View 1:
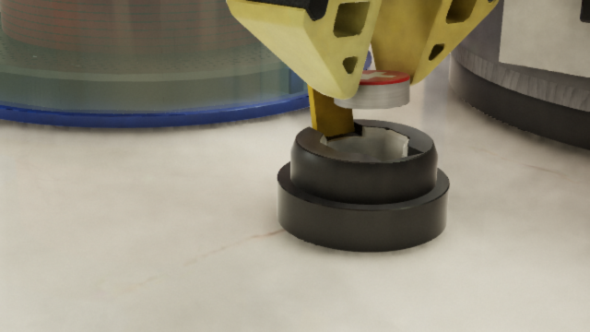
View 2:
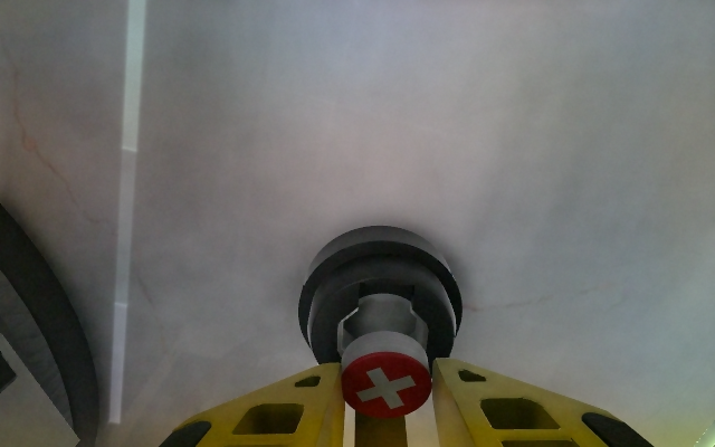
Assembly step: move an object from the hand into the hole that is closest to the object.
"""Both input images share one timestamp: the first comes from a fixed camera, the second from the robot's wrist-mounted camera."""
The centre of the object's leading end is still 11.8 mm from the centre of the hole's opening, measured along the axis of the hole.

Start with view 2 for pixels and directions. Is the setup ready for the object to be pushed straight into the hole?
No. Tilt the object's back end 6 degrees towards the camera, pivoting on its leading end. Then slide it straight in.
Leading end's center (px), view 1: (371,102)
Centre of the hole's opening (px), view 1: (368,140)
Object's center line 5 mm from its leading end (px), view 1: (371,85)
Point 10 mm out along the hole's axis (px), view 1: (369,108)
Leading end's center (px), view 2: (384,362)
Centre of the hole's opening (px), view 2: (382,335)
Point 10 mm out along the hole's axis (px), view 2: (385,359)
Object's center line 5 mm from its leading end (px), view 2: (385,378)
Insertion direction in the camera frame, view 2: [0.00, -0.35, 0.94]
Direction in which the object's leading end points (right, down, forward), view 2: [0.02, -0.45, 0.89]
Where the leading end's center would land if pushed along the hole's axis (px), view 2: (381,333)
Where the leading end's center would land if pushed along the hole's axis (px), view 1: (370,141)
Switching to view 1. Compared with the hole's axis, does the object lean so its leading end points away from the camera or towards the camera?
Towards
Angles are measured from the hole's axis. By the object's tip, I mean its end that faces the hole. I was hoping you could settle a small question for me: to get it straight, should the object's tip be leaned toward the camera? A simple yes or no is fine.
No
